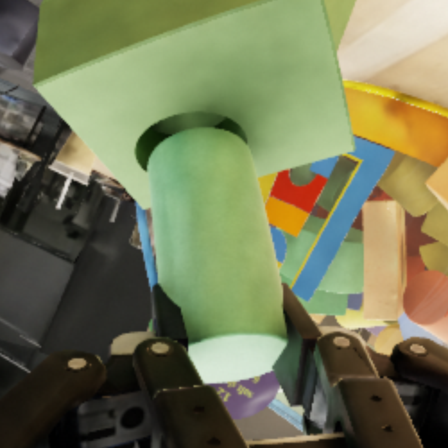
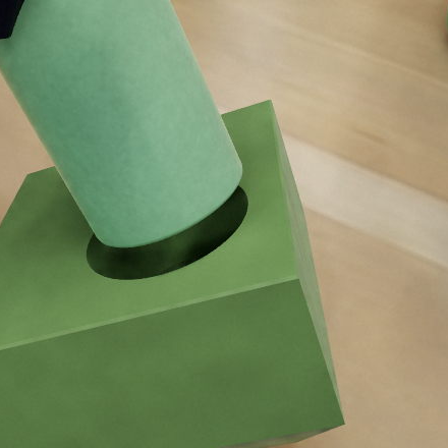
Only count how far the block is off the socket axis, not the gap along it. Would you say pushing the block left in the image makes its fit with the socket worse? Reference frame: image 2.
No

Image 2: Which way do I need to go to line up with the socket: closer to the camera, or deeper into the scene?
Closer to the camera.

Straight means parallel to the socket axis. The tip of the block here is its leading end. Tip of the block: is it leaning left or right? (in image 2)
Right.

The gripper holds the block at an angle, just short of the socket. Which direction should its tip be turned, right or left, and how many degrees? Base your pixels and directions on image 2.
Left, 4 degrees

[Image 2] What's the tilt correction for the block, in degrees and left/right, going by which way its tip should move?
4° left

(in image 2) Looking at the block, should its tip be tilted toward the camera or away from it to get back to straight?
away

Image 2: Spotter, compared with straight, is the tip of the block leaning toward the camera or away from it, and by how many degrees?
Toward the camera, 3°
